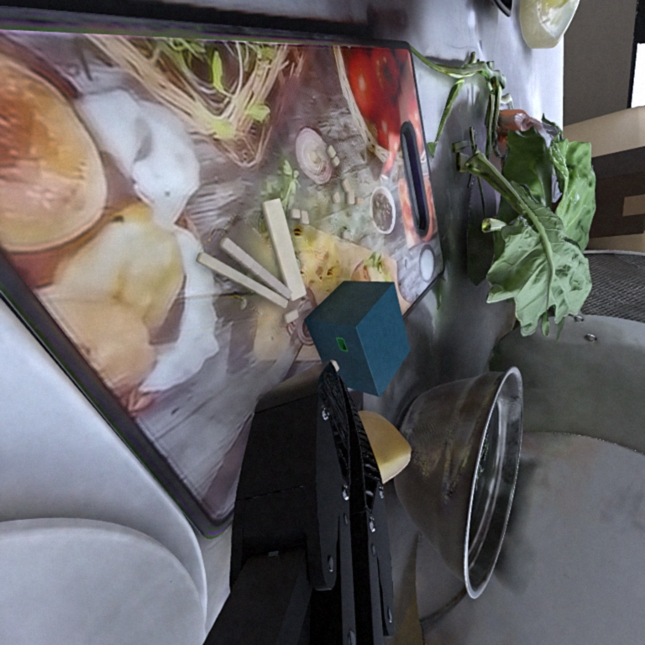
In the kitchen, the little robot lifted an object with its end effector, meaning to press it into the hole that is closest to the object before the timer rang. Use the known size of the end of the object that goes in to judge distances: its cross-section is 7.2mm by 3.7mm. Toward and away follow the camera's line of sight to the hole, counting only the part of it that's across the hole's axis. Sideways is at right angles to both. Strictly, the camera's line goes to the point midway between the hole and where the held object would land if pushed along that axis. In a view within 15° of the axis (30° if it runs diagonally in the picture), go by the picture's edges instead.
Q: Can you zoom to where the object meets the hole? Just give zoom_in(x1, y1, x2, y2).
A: zoom_in(290, 300, 390, 400)
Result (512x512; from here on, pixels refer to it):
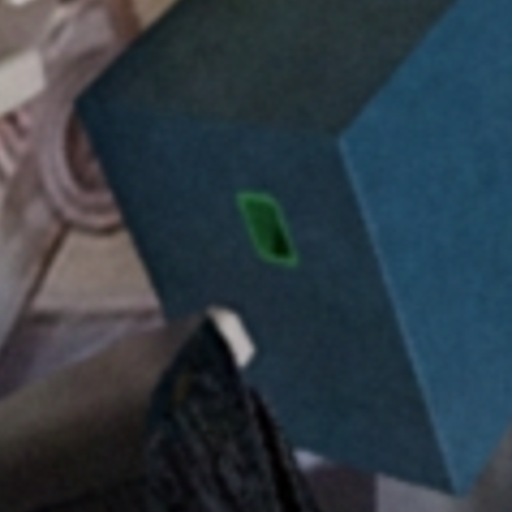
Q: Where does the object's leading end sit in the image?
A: (233, 326)
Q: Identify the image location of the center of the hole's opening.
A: (267, 228)
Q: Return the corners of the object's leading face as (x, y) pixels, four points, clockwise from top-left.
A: (210, 301), (235, 309), (257, 351), (232, 342)
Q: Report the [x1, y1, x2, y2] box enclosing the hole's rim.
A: [240, 197, 294, 259]
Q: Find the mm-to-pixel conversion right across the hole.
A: 9.3
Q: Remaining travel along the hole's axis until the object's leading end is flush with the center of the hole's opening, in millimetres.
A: 10.9 mm
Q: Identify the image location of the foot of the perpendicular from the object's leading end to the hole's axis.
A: (211, 294)
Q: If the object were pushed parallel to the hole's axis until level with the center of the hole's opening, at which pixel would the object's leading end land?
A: (288, 259)
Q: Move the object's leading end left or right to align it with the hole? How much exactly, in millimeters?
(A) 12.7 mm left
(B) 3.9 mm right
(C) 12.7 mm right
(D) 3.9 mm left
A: D
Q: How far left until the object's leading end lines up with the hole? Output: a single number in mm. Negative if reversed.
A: 3.9
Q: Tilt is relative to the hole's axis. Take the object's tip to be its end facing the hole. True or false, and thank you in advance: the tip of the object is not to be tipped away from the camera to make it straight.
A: False
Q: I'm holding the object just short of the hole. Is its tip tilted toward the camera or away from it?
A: Toward the camera.
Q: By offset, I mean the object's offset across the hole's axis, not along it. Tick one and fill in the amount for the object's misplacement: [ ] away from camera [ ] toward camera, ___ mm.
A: Away from camera, 2.0 mm
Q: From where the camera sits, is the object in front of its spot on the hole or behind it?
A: behind
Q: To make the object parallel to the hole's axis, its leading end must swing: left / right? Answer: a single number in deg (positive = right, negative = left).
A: 0
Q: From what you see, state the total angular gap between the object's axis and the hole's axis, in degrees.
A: 8
